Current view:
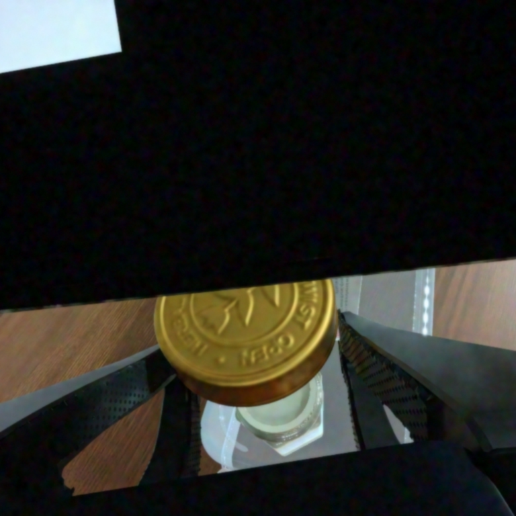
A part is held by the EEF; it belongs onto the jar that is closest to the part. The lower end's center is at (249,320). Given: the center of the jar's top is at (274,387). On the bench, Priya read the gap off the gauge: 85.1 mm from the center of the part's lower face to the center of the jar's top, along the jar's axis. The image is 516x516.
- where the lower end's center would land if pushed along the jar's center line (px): (288,401)
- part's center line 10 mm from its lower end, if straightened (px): (241,301)
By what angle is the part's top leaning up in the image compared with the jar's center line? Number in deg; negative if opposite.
7
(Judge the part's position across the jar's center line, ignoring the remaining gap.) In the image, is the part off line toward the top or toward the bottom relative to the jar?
Toward the bottom
